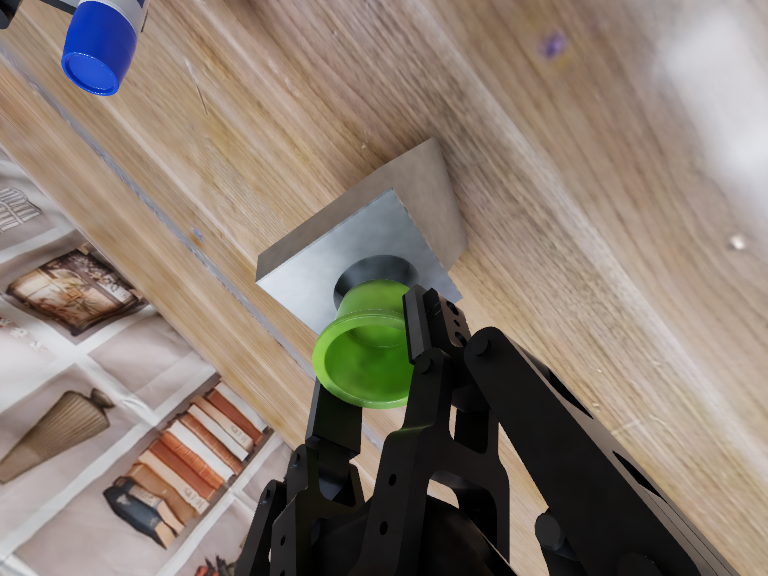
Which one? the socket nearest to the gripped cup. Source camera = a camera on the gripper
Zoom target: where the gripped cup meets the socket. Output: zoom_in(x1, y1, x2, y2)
zoom_in(290, 200, 500, 410)
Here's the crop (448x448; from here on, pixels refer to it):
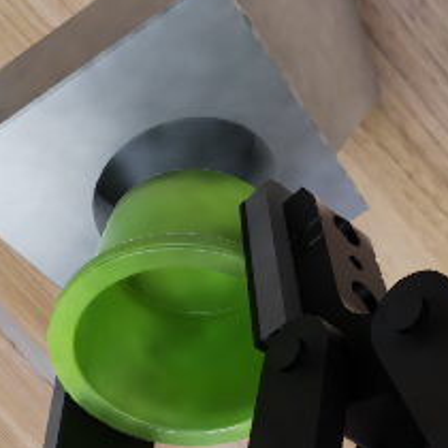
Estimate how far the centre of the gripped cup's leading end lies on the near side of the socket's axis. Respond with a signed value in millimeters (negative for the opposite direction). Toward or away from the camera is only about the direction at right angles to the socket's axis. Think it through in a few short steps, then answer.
Leading end at [195, 243], socket at [188, 199]
Gap along the axis ≈ 8.9 mm
Pushed straight in, it lands at [187, 219]
Its miss has a component of 18.3 px to the far side
Scale that way ≈ 3.3 px/mm
Offset = 18.3 / 3.3 = 5.5 mm
So: -5.5
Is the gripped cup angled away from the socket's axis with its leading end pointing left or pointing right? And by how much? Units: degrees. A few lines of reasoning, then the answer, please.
Leading end at [195, 243]
30 mm back along its center line: [187, 338]
If it were straight, that would be at [229, 343]
The difference has a component of 38.0 px left
At about 5.21 px/mm, that's 38.0 / 5.21 = 7.3 mm
Its back end leans asin(7.3 / 30) = 14° that way, so its leading end points right
So: 14° right
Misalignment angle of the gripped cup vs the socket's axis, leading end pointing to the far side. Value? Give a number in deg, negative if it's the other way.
+8
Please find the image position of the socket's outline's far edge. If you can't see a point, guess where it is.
[210, 264]
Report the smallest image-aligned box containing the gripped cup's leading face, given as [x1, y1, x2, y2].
[106, 166, 285, 311]
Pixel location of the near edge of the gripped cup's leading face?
[172, 168]
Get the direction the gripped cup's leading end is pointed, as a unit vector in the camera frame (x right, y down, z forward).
[0.05, -0.54, 0.84]
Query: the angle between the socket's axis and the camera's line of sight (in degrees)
39
